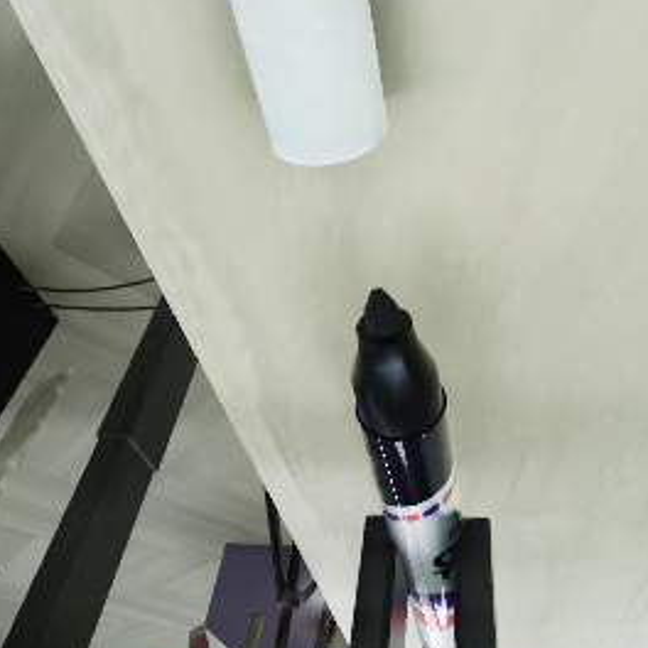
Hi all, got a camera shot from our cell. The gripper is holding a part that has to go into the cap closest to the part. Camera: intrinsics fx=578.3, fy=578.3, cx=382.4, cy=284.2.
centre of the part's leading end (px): (376, 290)
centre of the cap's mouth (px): (329, 133)
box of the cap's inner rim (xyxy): [274, 105, 385, 164]
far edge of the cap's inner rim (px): (324, 108)
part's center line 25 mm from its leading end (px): (401, 408)
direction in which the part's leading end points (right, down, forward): [-0.15, -0.77, -0.62]
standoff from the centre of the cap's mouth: 18.4 mm
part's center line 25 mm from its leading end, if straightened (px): (398, 398)
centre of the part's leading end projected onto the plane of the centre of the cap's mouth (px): (353, 172)
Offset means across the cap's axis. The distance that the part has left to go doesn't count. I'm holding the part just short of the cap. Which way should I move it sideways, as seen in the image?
Left.
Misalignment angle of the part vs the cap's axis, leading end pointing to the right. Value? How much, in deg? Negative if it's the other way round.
0
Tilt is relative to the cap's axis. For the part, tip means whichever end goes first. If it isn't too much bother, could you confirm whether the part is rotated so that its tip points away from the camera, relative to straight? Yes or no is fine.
Yes
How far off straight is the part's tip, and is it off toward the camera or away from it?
5°, away from the camera
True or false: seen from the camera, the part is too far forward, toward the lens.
True
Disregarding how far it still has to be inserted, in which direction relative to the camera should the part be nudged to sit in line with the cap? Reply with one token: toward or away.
away
